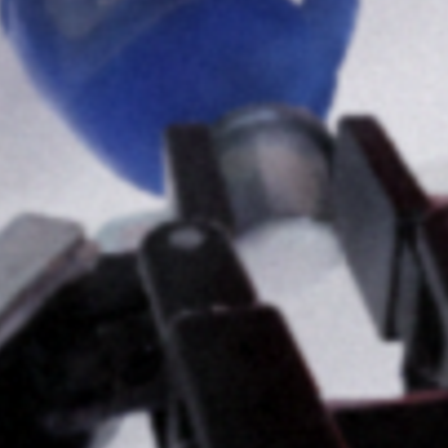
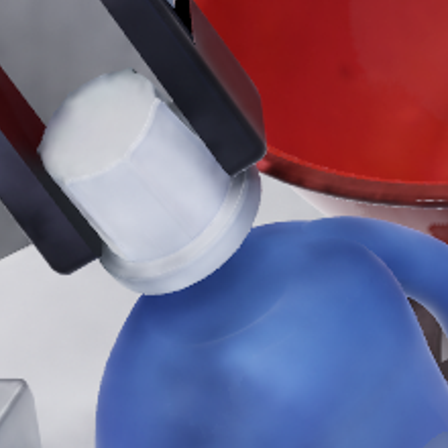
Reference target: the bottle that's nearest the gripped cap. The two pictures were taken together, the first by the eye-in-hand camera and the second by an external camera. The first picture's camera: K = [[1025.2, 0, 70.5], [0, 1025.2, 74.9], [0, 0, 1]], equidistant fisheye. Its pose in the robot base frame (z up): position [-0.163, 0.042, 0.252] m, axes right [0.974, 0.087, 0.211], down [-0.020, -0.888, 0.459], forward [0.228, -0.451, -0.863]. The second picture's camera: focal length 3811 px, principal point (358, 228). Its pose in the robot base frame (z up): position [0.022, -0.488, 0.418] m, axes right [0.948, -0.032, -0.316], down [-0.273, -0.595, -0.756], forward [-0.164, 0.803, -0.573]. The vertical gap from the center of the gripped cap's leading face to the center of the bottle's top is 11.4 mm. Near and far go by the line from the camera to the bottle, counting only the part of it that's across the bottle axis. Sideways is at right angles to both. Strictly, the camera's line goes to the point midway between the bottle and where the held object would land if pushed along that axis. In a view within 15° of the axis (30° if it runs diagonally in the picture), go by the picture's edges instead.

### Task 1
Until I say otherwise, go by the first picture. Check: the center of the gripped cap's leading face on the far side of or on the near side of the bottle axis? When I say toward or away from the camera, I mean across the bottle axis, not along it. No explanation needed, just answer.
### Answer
Near side
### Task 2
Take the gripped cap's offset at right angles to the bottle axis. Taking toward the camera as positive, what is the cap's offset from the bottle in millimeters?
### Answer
2.3 mm
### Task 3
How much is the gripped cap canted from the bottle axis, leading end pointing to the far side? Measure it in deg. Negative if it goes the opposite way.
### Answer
-0.9
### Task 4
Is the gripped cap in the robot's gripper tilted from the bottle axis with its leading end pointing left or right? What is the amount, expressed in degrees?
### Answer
15.7° right
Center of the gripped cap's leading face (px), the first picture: (263, 158)
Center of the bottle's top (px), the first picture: (243, 136)
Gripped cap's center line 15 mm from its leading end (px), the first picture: (275, 219)
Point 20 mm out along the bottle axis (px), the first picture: (284, 195)
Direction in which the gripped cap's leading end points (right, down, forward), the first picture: [0.01, -0.61, 0.79]
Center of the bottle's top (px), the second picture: (218, 287)
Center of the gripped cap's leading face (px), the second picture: (185, 220)
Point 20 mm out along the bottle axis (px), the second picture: (170, 182)
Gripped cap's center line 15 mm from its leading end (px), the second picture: (129, 160)
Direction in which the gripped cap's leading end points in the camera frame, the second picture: [0.49, 0.57, 0.66]
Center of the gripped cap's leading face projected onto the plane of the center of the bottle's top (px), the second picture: (212, 280)
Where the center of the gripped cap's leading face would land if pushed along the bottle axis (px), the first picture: (240, 126)
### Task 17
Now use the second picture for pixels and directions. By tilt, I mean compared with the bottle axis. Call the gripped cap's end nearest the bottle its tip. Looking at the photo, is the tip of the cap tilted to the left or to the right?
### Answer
To the right.
